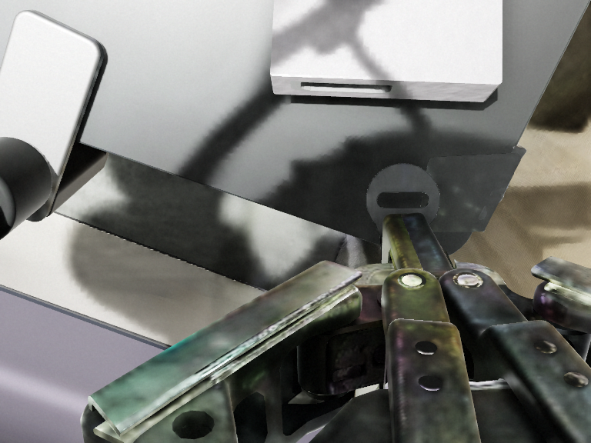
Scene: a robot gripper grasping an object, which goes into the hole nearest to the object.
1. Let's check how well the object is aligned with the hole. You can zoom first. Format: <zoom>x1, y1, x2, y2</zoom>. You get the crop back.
<zoom>220, 0, 560, 340</zoom>
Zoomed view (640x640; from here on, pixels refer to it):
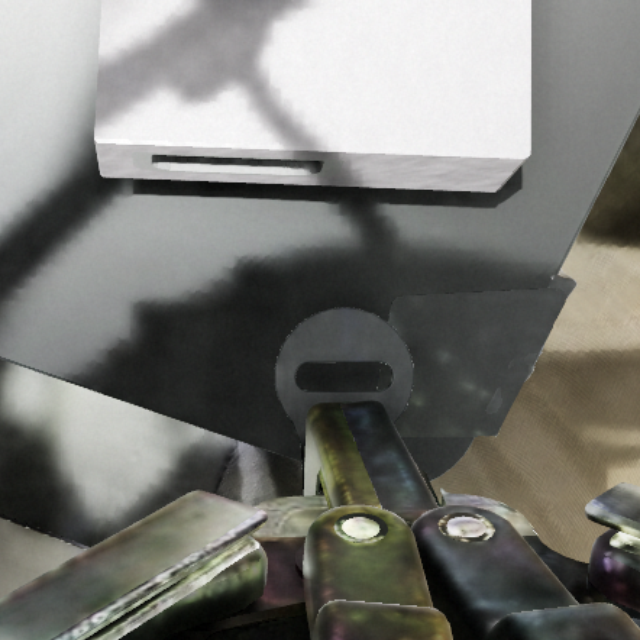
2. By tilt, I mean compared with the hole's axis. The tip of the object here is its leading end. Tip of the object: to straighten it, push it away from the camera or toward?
Away
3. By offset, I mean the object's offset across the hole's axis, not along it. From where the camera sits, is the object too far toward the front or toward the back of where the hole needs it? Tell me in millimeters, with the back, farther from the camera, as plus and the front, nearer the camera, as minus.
+5 mm
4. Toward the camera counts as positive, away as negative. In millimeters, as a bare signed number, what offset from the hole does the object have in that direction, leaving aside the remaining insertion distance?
-5
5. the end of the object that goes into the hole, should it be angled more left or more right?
right
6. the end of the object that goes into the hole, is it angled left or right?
left
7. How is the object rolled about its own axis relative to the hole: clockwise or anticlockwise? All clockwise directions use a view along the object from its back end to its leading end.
anticlockwise
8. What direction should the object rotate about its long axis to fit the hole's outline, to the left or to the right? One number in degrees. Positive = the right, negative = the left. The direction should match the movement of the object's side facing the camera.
+5
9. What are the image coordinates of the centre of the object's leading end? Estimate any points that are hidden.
(343, 307)
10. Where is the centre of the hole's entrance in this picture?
(236, 165)
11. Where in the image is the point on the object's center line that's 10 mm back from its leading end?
(343, 372)
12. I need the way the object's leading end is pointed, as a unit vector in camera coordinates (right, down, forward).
[0.00, -1.00, 0.00]
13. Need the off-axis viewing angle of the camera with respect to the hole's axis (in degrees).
70°
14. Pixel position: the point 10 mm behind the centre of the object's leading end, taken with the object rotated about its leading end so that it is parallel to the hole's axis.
(341, 371)
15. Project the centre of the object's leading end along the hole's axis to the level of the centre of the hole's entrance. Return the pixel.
(346, 176)
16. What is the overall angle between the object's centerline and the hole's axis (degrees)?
8°
